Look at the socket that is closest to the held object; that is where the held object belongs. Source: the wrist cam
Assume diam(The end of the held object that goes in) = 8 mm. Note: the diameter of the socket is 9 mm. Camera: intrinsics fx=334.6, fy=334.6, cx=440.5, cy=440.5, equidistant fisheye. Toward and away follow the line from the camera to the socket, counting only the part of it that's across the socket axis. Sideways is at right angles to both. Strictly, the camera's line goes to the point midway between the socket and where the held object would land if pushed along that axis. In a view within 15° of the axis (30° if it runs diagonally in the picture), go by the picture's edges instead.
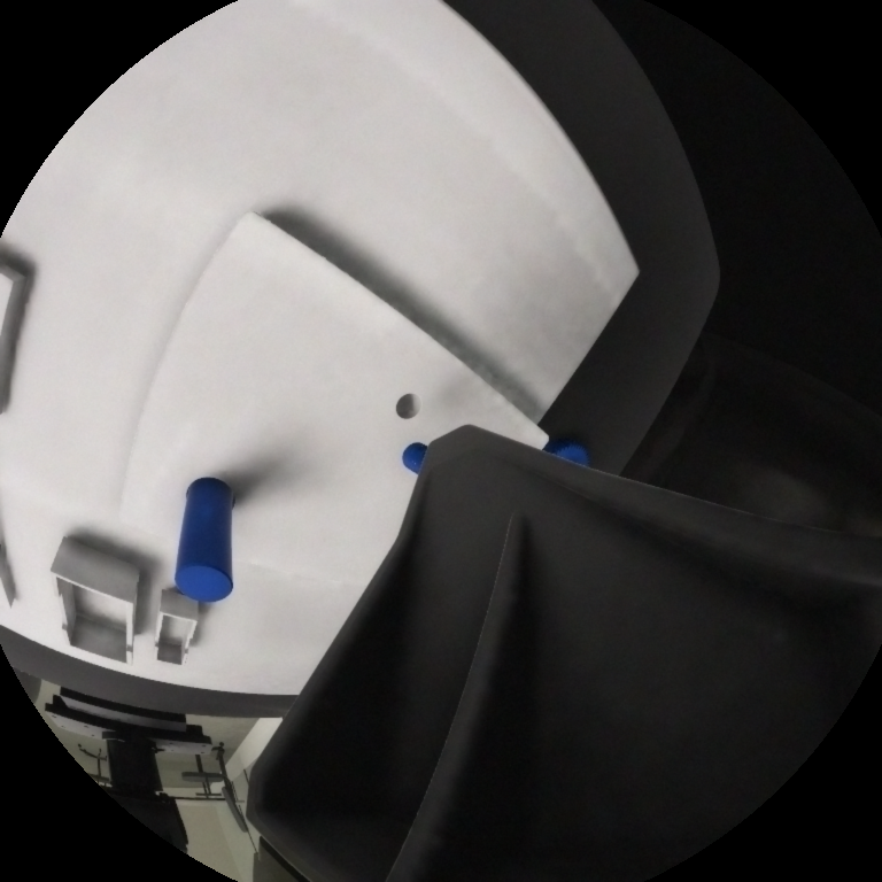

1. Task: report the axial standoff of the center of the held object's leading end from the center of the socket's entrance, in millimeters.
20.5 mm
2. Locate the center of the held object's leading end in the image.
[414, 455]
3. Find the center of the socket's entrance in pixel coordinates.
[409, 406]
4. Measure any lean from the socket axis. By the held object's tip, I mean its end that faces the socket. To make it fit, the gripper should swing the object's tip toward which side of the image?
Right
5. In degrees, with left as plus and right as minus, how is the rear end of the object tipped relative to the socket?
-13°
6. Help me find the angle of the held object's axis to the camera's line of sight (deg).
34°
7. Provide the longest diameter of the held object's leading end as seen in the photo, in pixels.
29 px
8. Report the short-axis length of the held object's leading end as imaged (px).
24 px
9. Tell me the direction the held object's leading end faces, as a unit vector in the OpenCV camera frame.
[-0.55, -0.24, 0.80]
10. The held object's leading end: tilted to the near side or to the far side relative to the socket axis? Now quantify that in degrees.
far side, 7°
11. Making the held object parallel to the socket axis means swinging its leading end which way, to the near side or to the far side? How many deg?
near side, 7°
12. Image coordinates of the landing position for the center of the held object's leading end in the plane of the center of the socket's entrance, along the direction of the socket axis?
[389, 424]
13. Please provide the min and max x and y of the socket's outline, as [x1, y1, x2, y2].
[396, 393, 421, 418]
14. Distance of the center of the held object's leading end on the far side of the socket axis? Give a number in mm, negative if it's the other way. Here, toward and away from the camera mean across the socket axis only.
+0.3
